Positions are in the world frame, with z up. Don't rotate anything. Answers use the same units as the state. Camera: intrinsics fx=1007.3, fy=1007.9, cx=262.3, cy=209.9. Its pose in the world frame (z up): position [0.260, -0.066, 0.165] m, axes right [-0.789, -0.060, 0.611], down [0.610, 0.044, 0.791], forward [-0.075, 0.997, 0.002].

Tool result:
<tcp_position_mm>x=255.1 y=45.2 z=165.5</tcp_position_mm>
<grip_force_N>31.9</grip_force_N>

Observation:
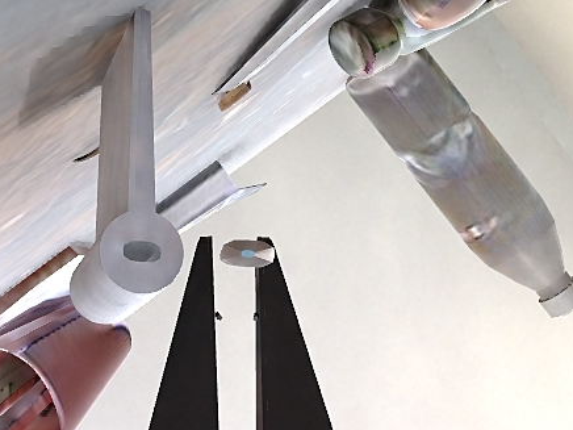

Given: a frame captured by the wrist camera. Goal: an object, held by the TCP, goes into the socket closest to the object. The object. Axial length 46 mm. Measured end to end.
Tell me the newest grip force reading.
31.9 N
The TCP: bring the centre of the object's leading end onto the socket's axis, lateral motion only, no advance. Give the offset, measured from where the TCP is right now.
x=2.8 y=-0.9 z=-8.6
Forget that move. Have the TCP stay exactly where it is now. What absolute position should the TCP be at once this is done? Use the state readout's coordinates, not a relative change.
x=255.1 y=45.2 z=165.5
